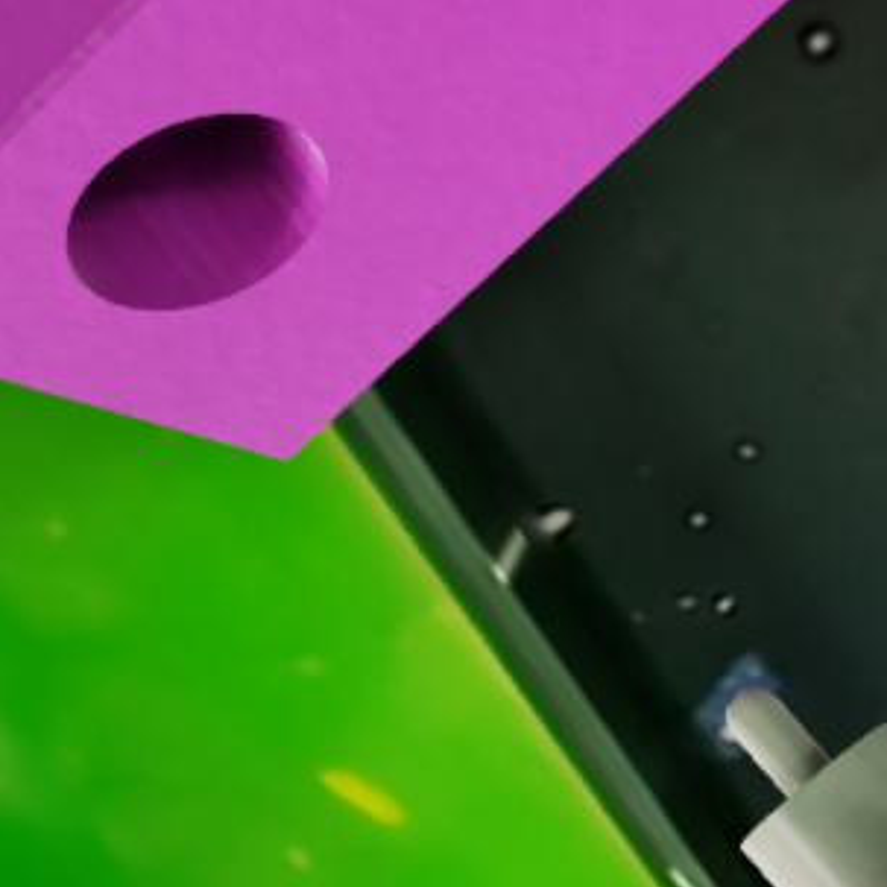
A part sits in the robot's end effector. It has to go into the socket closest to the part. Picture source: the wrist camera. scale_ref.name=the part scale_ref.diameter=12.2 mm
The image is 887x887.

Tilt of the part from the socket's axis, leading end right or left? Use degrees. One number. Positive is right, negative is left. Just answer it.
-5
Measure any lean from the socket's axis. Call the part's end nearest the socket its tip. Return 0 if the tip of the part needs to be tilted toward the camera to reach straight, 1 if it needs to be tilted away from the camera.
1
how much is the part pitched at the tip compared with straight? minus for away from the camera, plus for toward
+8°
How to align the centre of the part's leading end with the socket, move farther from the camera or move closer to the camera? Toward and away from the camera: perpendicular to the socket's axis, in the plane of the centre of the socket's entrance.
closer
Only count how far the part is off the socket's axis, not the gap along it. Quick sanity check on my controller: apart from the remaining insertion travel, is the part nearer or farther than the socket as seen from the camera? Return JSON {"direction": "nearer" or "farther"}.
{"direction": "farther"}
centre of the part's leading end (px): [736, 695]
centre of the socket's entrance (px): [203, 216]
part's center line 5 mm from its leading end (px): [800, 769]
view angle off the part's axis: 82 degrees
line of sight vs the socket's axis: 53 degrees
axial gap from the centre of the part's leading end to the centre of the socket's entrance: 34.6 mm
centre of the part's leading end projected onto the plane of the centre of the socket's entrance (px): [360, 188]
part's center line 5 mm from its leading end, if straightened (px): [793, 772]
